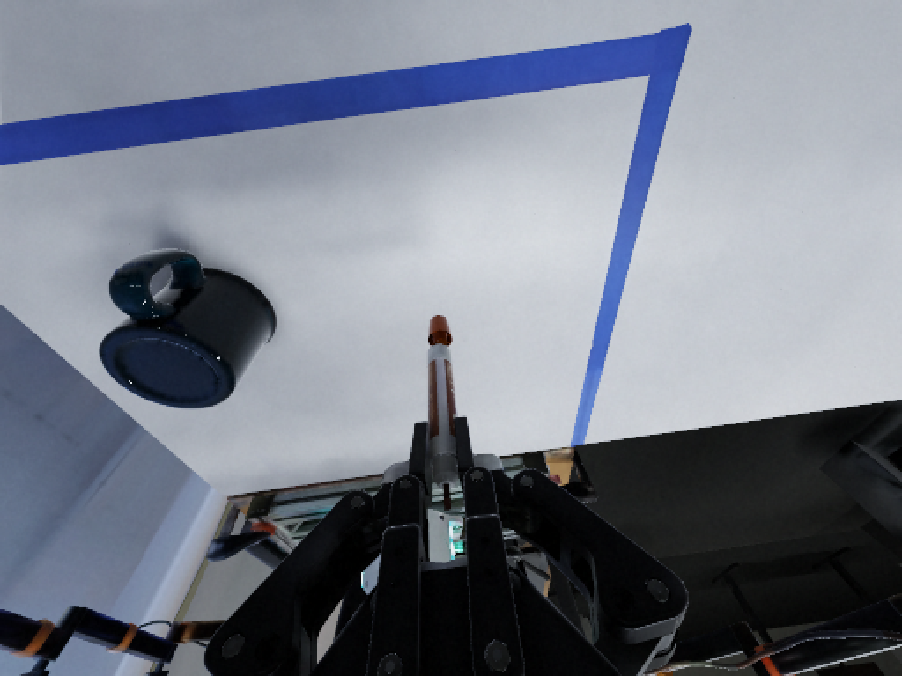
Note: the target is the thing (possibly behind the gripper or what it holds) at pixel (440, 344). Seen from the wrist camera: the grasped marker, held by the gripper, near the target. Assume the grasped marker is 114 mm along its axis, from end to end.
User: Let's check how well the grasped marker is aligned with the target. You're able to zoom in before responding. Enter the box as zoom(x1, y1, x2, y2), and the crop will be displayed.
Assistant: zoom(340, 310, 520, 490)
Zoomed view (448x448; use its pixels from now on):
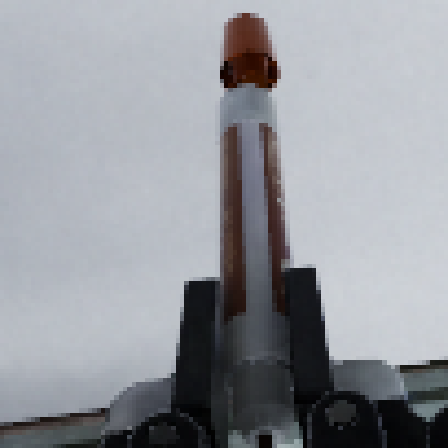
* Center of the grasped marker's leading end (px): [247, 108]

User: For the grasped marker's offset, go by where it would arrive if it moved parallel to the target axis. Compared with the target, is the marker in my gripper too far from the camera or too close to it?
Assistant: It's too far from the camera.

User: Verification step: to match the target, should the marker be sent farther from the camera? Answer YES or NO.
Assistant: NO
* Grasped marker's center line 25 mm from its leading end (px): [250, 163]
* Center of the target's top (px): [251, 86]
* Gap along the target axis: 3 mm
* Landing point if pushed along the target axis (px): [246, 101]

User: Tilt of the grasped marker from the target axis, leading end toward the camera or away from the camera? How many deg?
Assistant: Away, 4.1 degrees

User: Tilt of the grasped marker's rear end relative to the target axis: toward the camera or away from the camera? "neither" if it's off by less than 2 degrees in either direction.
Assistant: Toward
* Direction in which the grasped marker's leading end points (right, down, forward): [-0.06, -0.55, 0.83]
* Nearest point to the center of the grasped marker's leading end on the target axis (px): [251, 93]
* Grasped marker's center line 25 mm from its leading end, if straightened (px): [252, 168]
